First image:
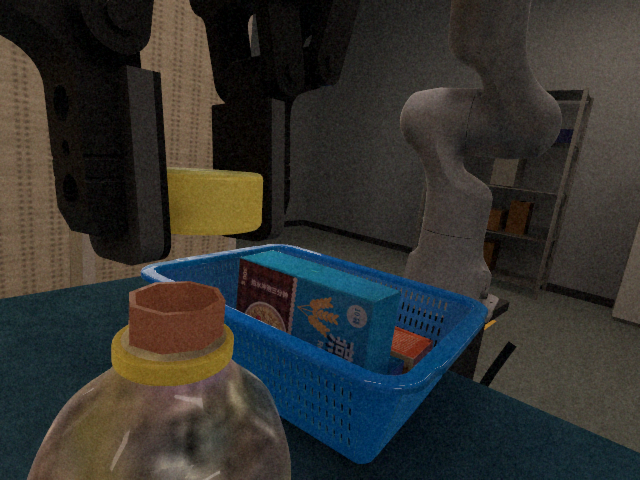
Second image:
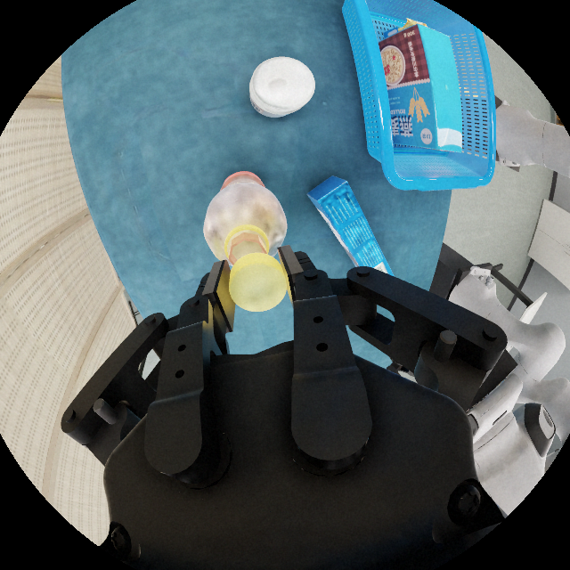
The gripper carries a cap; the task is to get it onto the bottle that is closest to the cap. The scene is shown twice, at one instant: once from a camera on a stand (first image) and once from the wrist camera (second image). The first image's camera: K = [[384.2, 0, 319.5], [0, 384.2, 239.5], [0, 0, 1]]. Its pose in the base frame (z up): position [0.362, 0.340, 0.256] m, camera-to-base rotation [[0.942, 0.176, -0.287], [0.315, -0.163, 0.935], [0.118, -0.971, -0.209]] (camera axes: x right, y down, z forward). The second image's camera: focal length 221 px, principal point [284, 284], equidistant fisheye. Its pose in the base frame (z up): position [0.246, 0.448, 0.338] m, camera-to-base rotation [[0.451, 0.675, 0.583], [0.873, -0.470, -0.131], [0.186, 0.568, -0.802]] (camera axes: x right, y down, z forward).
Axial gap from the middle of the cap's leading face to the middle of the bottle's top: 0.0191 m
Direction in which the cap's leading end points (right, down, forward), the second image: [-0.17, -0.52, 0.84]
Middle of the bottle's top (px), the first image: [177, 296]
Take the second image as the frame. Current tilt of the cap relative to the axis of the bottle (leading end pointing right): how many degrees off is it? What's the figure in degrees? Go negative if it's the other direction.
+1
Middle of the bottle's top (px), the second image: [247, 256]
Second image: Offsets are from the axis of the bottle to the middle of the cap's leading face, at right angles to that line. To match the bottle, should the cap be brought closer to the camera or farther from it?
Closer
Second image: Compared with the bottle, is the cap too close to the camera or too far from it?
Too far
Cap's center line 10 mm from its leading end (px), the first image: [202, 185]
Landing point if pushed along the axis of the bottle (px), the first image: [197, 297]
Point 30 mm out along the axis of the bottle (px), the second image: [250, 283]
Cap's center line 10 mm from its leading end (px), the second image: [257, 285]
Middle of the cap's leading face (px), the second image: [256, 276]
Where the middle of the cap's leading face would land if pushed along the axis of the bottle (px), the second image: [254, 259]
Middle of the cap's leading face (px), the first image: [201, 225]
